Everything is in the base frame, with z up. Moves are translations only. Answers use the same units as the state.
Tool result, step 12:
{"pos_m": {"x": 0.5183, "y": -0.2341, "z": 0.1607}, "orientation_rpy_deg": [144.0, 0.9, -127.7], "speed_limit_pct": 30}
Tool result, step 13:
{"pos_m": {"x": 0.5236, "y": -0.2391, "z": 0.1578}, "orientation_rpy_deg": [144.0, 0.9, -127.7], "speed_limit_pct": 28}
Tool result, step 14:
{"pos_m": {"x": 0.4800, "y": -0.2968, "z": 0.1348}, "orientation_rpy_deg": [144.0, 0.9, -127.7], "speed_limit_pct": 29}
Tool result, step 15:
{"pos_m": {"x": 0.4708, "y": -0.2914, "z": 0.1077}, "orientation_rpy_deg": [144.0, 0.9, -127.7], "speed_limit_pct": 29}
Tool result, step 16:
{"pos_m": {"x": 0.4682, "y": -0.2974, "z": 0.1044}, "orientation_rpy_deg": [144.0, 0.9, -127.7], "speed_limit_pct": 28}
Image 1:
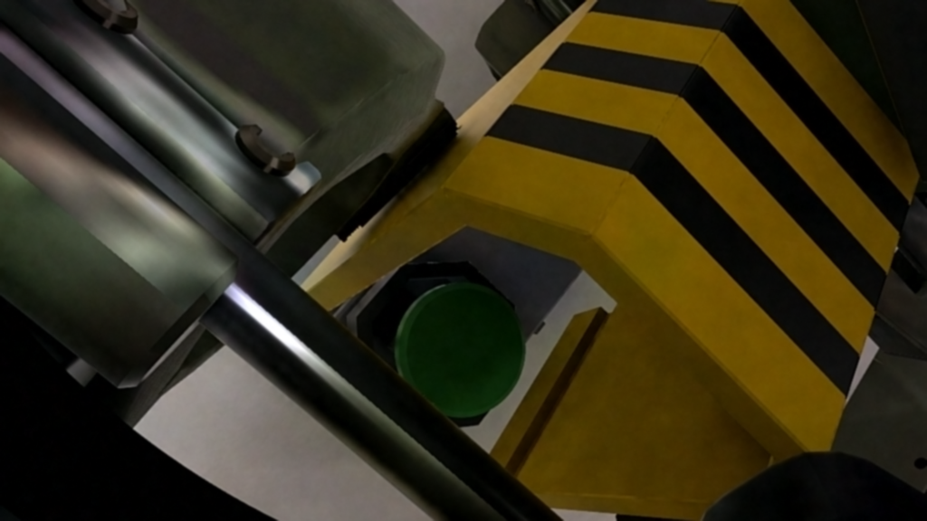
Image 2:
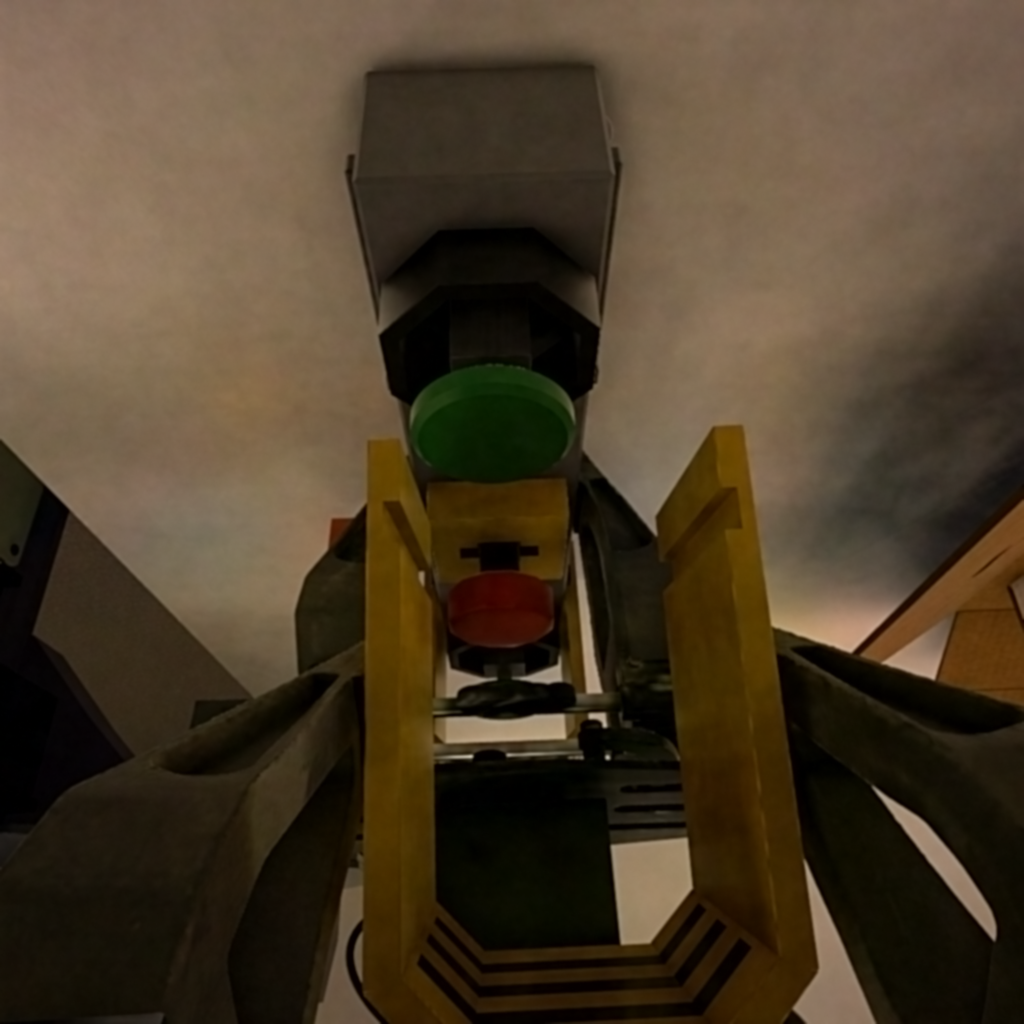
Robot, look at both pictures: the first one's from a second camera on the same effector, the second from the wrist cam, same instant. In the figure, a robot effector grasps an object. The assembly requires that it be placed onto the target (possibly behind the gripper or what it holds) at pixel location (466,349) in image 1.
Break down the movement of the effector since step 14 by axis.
{"x": -0.0118, "y": -0.0006, "z": -0.0304}

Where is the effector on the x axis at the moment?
0.4682

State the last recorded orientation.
[144.0, 0.9, -127.7]
